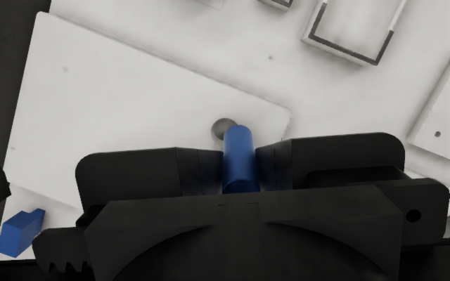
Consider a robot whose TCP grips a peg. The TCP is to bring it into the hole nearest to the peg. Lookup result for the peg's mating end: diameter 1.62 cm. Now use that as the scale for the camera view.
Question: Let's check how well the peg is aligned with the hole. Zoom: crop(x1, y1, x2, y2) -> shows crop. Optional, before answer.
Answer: crop(180, 80, 320, 220)
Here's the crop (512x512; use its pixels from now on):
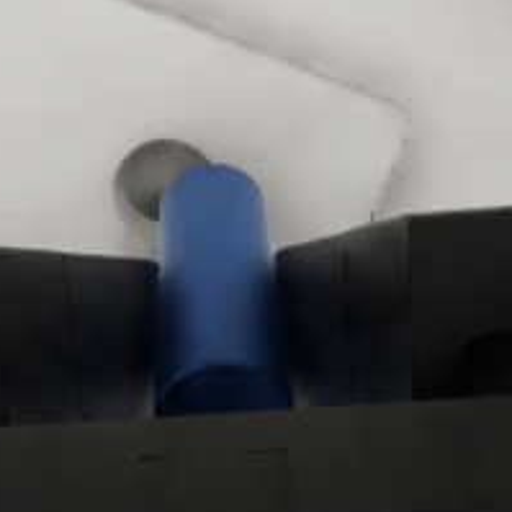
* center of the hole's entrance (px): (165, 192)
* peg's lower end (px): (212, 209)
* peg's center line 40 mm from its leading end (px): (217, 364)
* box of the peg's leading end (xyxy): [160, 162, 265, 254]
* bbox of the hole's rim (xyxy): [112, 139, 219, 244]
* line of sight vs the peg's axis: 28.0 deg
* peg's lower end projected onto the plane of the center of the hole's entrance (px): (213, 201)
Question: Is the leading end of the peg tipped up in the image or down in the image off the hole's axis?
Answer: up
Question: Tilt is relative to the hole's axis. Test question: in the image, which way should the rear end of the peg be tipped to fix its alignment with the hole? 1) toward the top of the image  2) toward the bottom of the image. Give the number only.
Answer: 1
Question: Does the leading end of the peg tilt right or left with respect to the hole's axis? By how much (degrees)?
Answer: left, 1.6 deg
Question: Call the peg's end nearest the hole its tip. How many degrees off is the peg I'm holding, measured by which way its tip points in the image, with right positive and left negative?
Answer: -1.6°
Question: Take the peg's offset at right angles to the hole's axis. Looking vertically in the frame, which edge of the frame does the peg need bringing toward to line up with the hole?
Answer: The top edge
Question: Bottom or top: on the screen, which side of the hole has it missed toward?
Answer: bottom
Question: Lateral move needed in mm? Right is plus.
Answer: -7.5 mm
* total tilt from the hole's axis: 15.1 deg
